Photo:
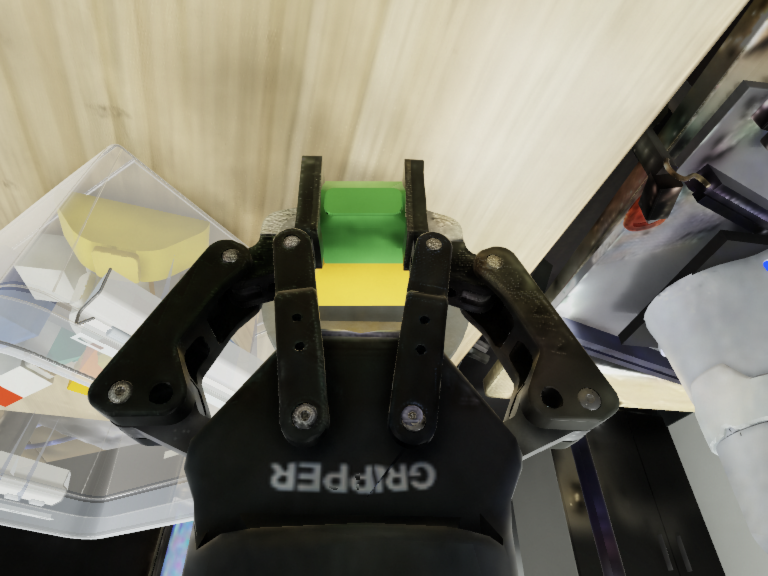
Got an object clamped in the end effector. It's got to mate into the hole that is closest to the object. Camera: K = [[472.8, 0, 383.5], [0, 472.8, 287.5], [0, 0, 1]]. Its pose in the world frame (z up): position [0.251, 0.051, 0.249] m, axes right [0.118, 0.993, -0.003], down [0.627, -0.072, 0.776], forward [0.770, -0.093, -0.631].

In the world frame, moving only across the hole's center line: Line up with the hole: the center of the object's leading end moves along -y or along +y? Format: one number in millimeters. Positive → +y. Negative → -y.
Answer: 0.3
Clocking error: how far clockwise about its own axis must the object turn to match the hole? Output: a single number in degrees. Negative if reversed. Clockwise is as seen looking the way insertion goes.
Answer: 1
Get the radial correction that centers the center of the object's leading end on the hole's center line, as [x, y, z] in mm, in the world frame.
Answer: [0.9, 0.3, 2.8]
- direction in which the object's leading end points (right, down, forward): [-0.02, 0.37, 0.93]
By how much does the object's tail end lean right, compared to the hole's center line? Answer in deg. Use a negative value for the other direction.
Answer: -1
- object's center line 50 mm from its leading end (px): (363, 227)
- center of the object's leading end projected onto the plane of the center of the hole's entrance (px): (366, 286)
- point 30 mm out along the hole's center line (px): (366, 269)
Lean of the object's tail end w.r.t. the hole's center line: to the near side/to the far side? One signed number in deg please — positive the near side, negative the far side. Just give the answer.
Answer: 0
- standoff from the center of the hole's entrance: 14.8 mm
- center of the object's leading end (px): (366, 276)
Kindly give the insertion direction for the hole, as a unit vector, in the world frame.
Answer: [0.94, -0.14, -0.30]
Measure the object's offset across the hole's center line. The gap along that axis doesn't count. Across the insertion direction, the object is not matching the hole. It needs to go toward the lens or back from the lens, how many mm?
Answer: Toward the lens, 2.9 mm.
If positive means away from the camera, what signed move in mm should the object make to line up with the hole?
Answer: -2.9 mm
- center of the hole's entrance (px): (366, 292)
